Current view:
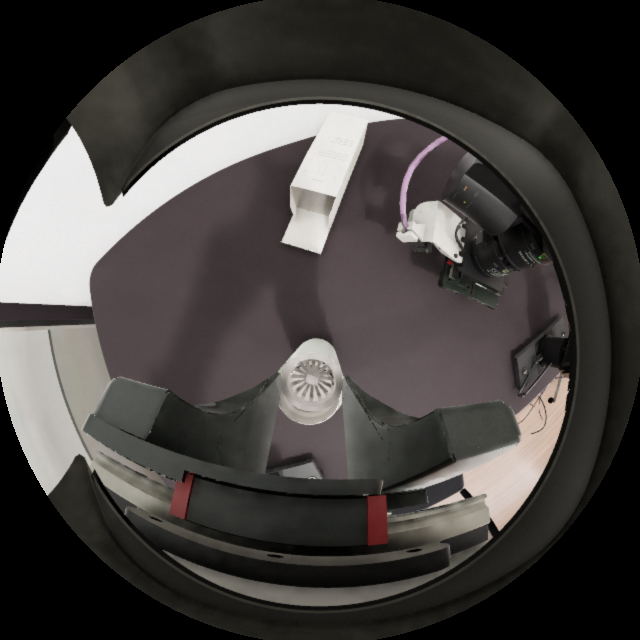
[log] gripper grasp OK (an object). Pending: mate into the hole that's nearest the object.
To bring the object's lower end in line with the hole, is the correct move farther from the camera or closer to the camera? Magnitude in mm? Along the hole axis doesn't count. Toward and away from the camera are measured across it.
farther, 16.2 mm
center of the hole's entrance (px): (308, 396)
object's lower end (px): (312, 376)
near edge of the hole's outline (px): (314, 366)
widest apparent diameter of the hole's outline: 62 px
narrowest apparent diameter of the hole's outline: 57 px
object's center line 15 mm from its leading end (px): (311, 382)
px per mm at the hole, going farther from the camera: 1.2
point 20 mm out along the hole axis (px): (305, 406)
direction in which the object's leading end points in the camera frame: [0.02, 0.00, 1.00]
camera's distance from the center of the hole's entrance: 17.5 cm
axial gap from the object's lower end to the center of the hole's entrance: 0.5 mm
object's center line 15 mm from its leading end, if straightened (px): (311, 382)
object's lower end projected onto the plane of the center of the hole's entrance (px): (312, 376)
